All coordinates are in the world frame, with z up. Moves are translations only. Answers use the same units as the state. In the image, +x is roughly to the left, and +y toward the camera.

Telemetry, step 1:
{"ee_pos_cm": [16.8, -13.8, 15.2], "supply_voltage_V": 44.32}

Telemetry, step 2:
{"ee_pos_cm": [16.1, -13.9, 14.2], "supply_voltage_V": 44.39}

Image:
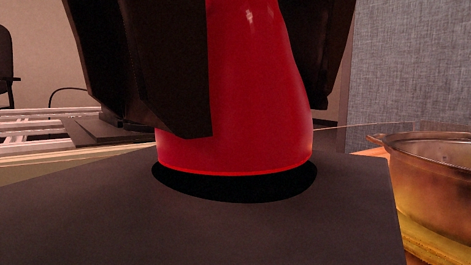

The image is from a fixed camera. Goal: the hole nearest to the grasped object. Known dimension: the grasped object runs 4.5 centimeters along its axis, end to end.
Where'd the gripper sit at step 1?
[16.8, -13.8, 15.2]
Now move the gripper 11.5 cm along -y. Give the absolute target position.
[16.1, -25.4, 14.2]
